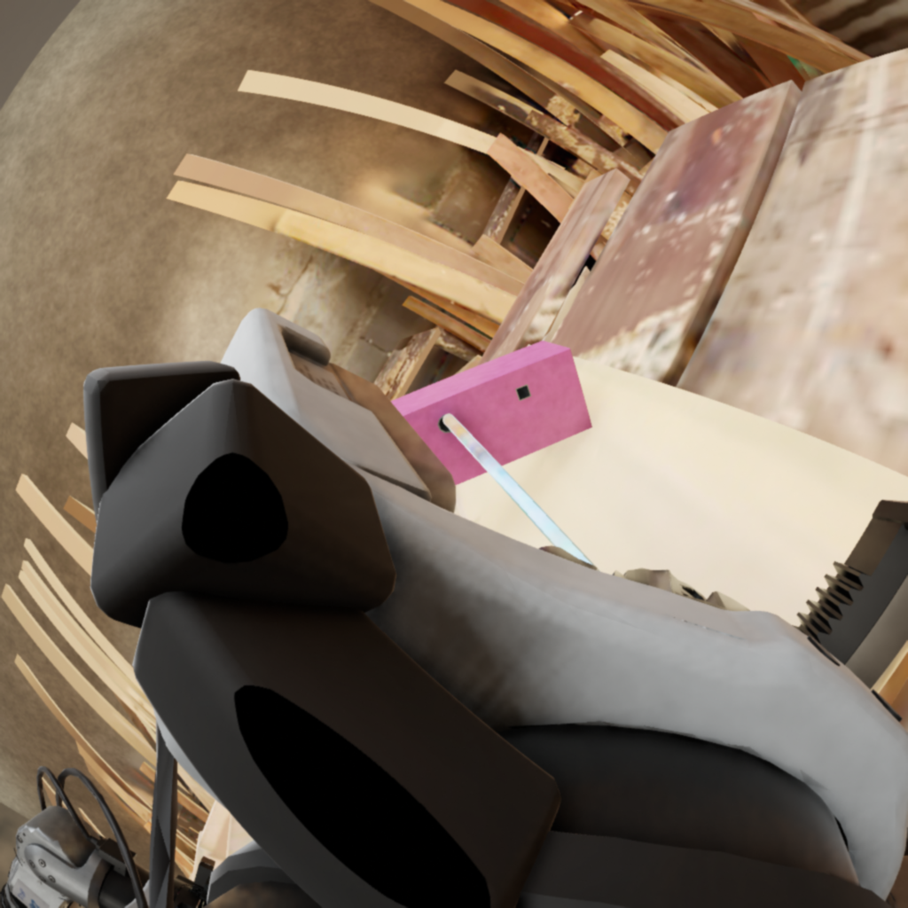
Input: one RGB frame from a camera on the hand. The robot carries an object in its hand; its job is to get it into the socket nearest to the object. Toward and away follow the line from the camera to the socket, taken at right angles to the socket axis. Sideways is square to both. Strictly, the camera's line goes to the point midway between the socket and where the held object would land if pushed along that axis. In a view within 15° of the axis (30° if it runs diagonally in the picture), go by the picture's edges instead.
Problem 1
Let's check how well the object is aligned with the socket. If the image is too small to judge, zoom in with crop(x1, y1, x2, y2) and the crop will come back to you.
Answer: crop(400, 360, 500, 460)
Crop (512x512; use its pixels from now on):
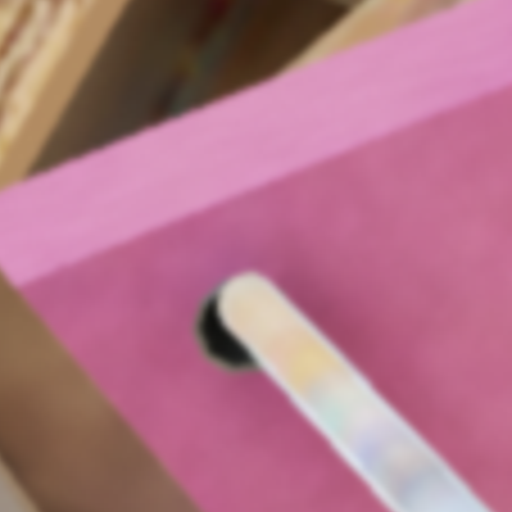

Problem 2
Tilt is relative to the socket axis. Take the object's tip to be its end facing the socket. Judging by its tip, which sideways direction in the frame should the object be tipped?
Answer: Right

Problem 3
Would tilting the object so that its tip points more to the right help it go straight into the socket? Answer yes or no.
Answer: yes

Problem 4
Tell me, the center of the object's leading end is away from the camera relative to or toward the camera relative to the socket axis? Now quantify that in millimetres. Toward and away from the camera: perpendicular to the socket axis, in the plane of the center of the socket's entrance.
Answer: Toward, 3 mm

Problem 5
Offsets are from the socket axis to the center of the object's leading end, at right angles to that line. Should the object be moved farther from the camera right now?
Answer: Yes

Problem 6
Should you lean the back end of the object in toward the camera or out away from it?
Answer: toward
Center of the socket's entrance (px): (243, 325)
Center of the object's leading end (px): (241, 296)
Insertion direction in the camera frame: [-0.17, -0.32, 0.93]
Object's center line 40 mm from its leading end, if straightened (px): (308, 406)
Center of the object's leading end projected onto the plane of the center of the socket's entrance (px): (239, 293)
